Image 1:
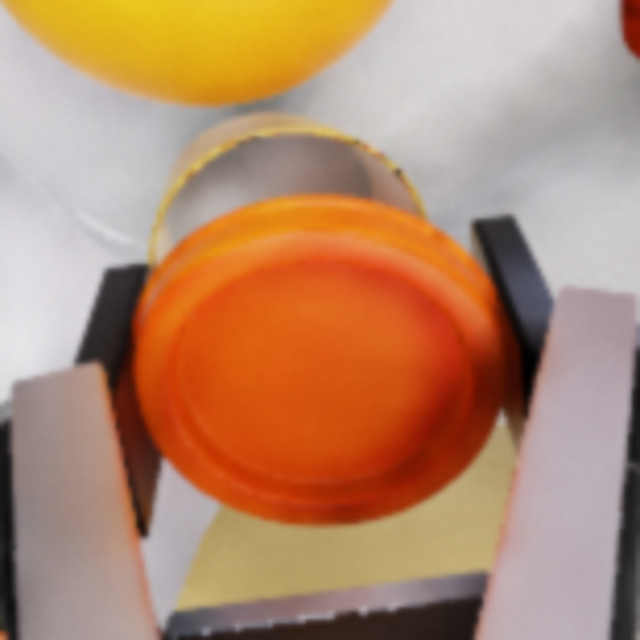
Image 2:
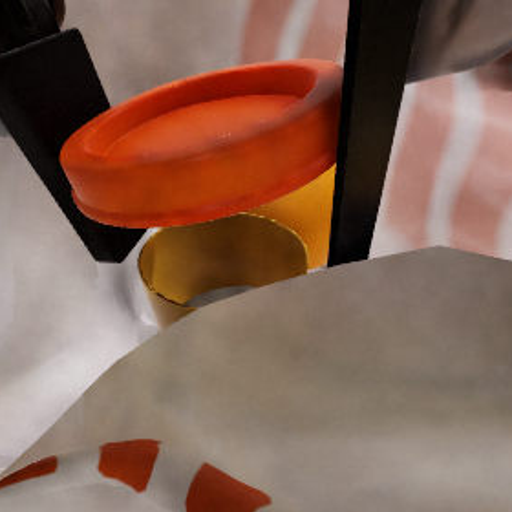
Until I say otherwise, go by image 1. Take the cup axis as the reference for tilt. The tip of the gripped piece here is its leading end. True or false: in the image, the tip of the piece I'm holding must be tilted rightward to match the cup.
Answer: False

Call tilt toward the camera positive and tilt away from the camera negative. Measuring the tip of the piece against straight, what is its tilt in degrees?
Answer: +2°

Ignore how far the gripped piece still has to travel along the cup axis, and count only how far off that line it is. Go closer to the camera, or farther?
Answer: Closer.

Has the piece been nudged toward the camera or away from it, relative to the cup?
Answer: Away from it

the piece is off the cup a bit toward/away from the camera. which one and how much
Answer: away, 4.6 mm
